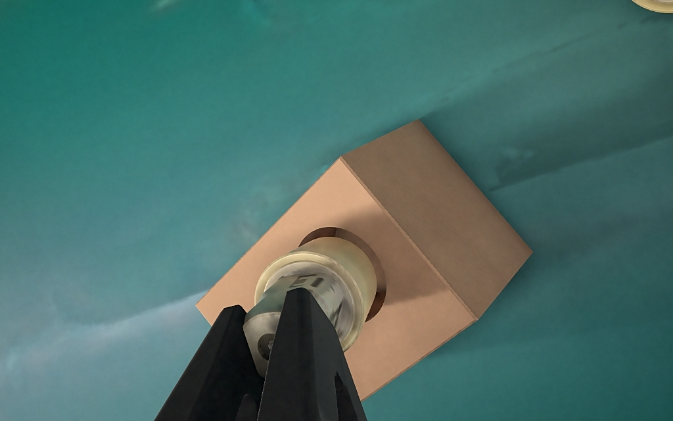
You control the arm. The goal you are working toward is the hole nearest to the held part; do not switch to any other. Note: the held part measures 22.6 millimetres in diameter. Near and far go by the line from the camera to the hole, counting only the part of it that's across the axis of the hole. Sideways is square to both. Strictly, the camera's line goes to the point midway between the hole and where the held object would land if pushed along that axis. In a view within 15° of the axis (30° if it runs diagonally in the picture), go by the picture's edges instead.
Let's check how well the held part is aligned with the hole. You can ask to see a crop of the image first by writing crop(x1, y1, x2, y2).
crop(290, 190, 470, 370)
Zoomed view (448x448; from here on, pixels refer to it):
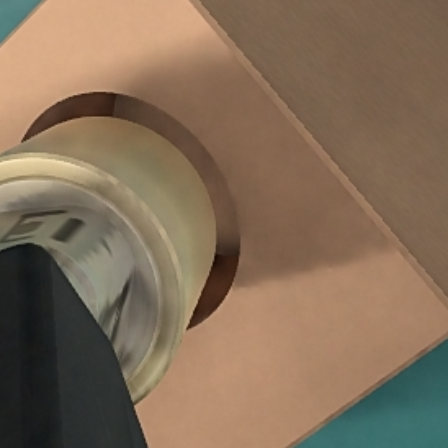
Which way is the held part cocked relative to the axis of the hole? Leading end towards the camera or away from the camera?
away
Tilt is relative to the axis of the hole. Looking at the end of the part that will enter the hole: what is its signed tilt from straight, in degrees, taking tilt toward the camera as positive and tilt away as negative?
-16°
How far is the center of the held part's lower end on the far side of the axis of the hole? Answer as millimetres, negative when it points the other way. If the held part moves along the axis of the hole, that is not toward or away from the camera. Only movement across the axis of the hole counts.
-2.1
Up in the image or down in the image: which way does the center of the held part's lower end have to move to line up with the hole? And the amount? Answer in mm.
down, 0.2 mm
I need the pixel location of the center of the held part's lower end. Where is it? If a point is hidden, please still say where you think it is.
[107, 225]
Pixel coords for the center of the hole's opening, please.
[122, 216]
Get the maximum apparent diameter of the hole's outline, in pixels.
263 px
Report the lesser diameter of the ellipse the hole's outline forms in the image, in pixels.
206 px
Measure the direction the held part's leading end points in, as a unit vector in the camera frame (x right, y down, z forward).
[0.24, -0.18, 0.95]
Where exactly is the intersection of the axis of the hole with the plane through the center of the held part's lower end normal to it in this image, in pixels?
[93, 238]
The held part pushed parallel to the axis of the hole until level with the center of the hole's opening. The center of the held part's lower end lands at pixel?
[136, 203]
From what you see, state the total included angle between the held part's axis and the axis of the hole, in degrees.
17°
